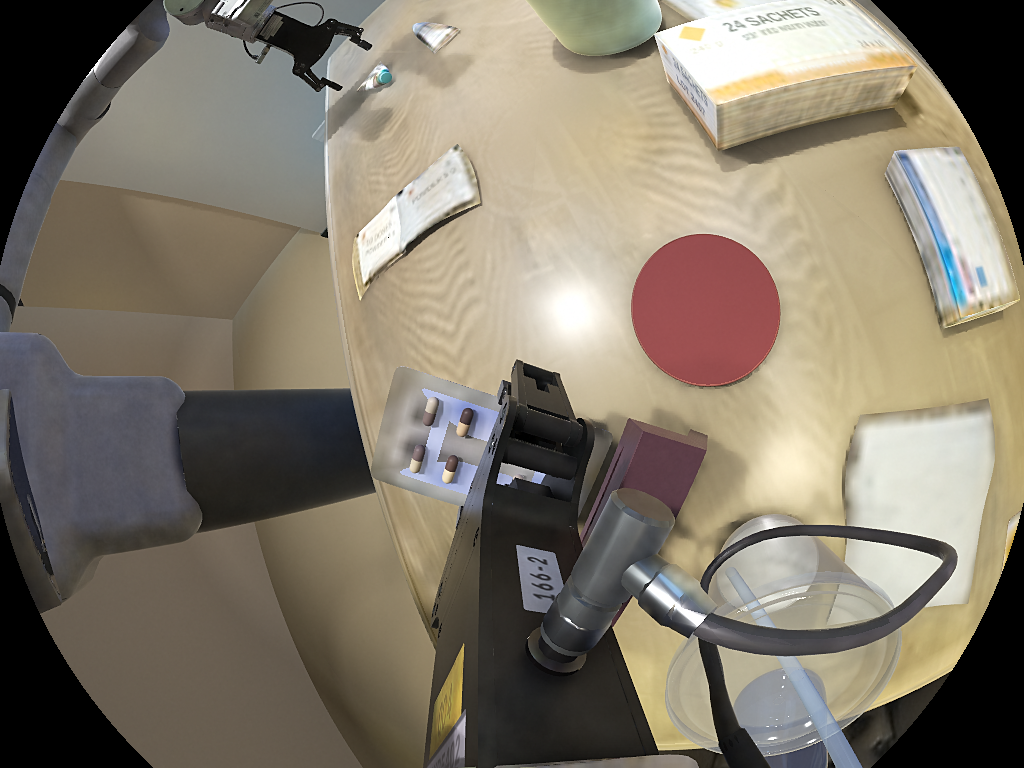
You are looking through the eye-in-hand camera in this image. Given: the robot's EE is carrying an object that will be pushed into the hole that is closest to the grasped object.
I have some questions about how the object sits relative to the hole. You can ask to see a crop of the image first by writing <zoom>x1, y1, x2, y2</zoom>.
<zoom>310, 300, 720, 710</zoom>
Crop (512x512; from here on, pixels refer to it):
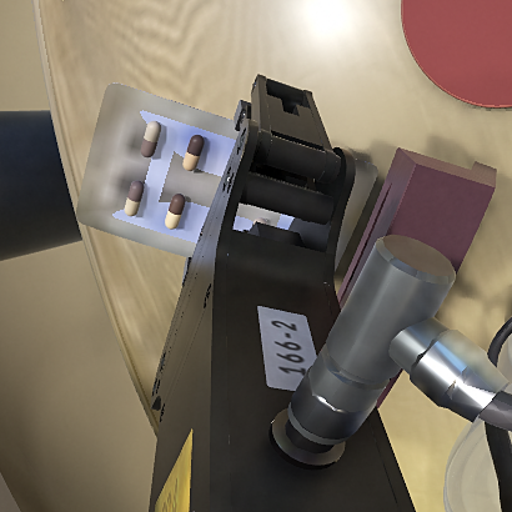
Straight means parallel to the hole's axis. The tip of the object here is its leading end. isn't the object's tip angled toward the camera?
no
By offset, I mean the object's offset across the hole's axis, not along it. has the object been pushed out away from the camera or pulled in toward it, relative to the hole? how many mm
pushed out away from the camera, 10 mm
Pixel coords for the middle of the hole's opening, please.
x=362, y=252
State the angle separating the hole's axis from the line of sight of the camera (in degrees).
71
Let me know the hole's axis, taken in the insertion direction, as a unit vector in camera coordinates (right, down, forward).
[0.96, 0.30, 0.00]
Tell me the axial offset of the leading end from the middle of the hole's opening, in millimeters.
3
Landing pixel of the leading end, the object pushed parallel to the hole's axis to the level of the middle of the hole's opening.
x=359, y=234
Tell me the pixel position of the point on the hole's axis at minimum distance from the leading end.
x=355, y=250
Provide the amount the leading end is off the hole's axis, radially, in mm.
12
